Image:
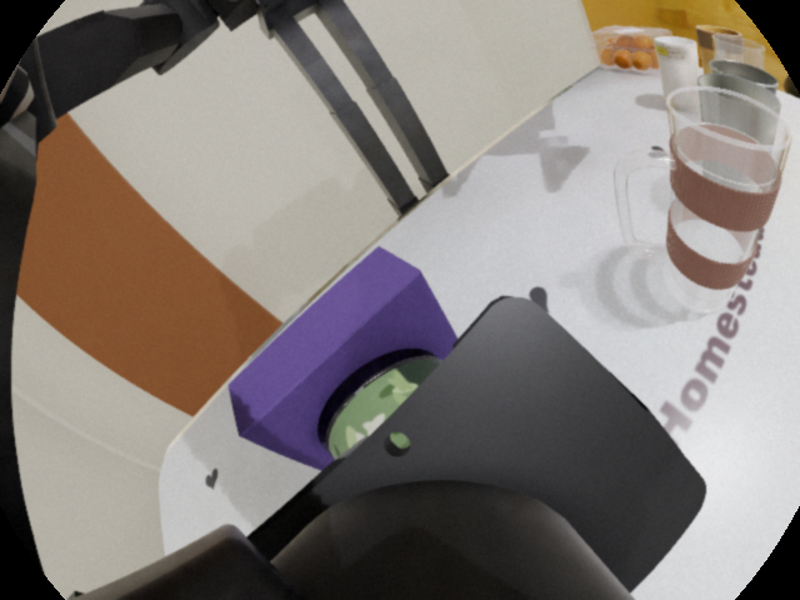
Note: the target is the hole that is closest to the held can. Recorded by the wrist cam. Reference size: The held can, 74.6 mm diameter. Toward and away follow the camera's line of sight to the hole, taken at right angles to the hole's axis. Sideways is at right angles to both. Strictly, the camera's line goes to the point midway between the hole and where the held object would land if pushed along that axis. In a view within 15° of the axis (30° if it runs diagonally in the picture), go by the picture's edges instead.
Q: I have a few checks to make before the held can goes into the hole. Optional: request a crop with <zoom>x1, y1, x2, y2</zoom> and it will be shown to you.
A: <zoom>280, 270, 530, 520</zoom>
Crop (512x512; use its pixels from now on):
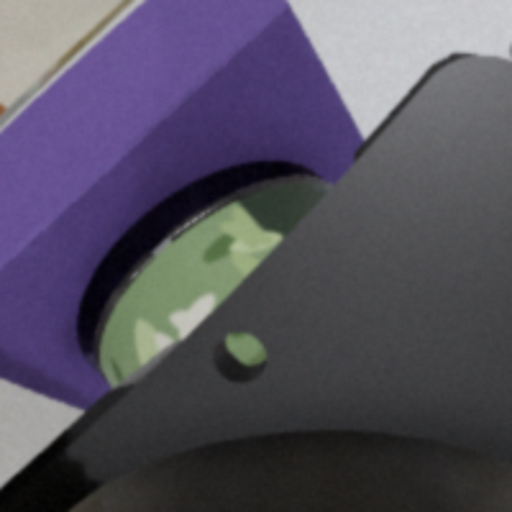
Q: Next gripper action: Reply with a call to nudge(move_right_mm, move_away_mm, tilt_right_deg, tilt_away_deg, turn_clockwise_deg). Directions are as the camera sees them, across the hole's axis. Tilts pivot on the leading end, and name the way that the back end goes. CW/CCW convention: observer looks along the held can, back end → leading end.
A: nudge(-1.0, -0.4, 0, -4, 0)
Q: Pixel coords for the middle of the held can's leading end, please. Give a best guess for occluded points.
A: (229, 295)
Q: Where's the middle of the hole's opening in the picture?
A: (217, 286)
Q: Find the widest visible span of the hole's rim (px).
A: 298 px
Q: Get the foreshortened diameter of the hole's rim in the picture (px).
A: 170 px
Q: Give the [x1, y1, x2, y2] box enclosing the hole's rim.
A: [77, 161, 334, 385]
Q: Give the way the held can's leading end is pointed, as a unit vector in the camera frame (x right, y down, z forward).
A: [-0.56, -0.46, 0.69]
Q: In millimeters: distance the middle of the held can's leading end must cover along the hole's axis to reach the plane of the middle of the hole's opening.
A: 4 mm
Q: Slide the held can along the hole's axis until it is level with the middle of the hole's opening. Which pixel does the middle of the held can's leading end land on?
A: (221, 284)
